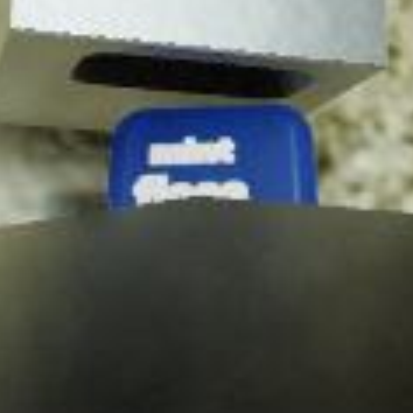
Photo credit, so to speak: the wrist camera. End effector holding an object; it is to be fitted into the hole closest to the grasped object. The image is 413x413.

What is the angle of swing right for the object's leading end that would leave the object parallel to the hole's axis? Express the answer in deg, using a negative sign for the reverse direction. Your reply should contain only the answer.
0
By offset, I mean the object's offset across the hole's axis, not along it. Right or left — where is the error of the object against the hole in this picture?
Right
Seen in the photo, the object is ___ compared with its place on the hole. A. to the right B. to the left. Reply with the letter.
A
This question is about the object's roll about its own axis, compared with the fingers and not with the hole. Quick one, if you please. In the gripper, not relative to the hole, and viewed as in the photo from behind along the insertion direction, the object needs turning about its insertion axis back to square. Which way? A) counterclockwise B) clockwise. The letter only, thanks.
B
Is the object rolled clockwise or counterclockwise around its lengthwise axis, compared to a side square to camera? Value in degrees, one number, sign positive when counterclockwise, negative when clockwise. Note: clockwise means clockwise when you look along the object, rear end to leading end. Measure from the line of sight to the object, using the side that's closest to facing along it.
6
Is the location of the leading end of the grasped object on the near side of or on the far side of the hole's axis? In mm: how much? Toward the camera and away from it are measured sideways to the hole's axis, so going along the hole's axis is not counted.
Can't tell exactly from this view: probably between 3 mm to the far side and 13 mm to the far side. A closer look or another angle would help.
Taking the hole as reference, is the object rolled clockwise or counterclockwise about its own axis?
counterclockwise
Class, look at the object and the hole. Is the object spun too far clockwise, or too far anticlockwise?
anticlockwise
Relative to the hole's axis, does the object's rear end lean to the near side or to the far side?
near side
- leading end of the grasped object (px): [214, 117]
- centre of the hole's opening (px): [192, 77]
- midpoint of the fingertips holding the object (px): [213, 262]
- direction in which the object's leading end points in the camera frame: [0.00, -0.89, 0.45]
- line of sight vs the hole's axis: 75°
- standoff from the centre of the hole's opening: 6 mm
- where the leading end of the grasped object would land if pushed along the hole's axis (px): [214, 87]
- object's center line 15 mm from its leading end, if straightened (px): [213, 199]
